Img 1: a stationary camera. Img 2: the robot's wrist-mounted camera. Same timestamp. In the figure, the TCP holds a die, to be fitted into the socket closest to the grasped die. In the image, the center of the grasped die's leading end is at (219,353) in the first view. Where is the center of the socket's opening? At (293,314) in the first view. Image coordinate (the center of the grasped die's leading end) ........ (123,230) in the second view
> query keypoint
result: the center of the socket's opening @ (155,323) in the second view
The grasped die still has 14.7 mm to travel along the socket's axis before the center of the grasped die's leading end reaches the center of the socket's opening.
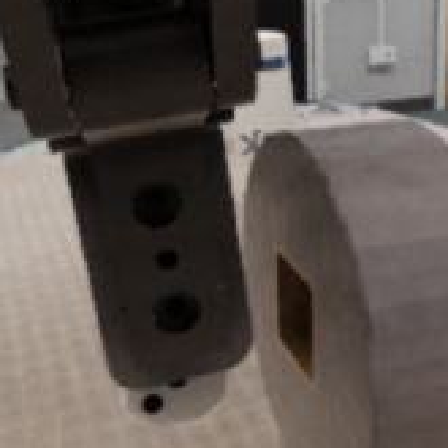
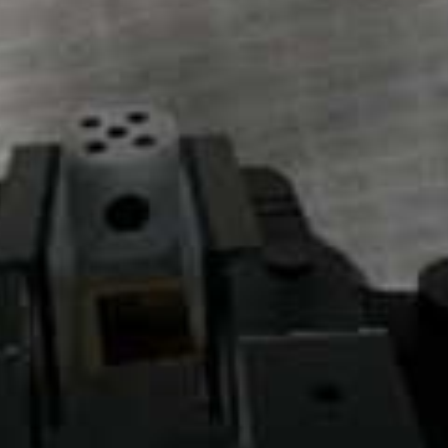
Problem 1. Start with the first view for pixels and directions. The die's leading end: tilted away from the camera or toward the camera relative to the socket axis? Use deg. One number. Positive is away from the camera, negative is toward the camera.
-2.5
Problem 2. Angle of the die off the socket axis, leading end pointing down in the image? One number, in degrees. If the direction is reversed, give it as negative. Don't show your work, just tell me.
5.3
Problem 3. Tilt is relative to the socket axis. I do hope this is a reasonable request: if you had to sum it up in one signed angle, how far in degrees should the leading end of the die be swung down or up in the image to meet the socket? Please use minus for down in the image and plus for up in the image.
+5.3°
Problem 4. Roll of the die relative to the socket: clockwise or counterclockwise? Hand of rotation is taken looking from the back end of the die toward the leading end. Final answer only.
counterclockwise
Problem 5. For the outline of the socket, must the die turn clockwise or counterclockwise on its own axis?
clockwise
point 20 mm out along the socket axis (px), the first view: (184,334)
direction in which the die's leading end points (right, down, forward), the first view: [0.97, -0.03, 0.25]
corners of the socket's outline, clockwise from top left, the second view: (92,295), (212,280), (223,351), (92,368)
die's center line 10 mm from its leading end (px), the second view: (119,171)
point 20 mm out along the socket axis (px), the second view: (136,208)
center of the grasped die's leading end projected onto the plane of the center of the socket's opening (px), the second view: (137,311)
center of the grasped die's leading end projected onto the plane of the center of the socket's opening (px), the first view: (299,337)
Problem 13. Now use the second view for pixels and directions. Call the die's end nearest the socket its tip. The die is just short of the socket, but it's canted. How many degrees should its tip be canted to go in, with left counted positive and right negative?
-4.6°
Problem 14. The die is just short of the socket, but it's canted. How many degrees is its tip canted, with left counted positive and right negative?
+4.6°
